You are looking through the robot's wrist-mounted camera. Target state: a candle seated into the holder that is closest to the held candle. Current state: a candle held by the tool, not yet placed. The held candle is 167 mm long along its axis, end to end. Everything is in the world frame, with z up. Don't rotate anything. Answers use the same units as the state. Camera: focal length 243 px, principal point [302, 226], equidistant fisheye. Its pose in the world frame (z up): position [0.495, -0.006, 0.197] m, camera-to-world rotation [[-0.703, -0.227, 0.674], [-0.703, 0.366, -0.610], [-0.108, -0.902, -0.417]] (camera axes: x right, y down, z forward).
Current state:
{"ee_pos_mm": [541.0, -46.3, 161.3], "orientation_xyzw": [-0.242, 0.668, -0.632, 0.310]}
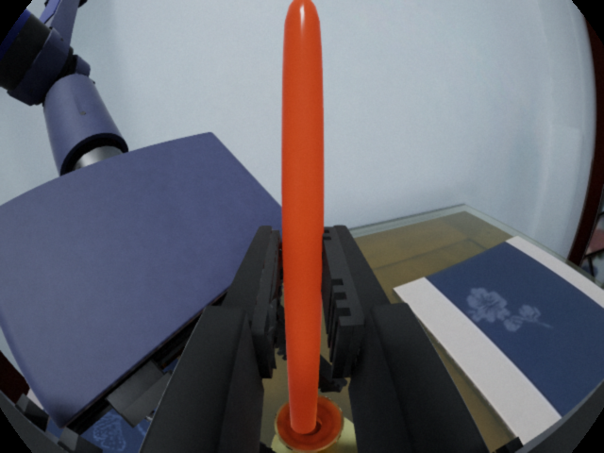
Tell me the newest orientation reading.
[-0.242, 0.668, -0.632, 0.310]
